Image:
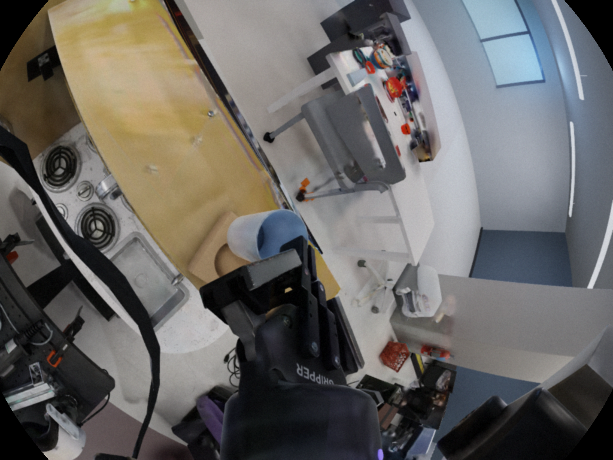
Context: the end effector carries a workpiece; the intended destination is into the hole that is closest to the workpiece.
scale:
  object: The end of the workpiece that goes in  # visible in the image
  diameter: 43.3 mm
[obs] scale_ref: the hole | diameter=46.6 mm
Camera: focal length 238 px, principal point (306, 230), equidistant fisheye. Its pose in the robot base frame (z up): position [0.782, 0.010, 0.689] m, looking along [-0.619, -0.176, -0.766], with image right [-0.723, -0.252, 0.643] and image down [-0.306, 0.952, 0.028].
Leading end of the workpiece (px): (246, 236)
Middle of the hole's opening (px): (234, 262)
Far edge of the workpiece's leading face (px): (263, 241)
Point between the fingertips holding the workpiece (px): (299, 246)
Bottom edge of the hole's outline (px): (229, 282)
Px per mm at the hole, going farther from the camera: 0.8
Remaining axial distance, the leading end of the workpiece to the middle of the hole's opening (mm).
Unclear from this far: about 9 to 36 mm. A closer look would settle it.
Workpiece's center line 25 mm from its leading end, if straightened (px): (258, 238)
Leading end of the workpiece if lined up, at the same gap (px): (245, 266)
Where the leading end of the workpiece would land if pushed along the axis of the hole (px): (234, 235)
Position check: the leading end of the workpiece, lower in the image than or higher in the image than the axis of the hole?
Higher
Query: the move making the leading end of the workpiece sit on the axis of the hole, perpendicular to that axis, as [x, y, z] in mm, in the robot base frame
[-8.3, 28.2, 0.0]
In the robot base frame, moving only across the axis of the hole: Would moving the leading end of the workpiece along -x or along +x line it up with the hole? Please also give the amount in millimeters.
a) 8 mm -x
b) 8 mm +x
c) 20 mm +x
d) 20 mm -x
a
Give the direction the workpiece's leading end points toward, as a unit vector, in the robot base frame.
[0.01, 0.01, -1.00]
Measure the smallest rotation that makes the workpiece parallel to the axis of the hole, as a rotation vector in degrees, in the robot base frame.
[0, 1, 0]
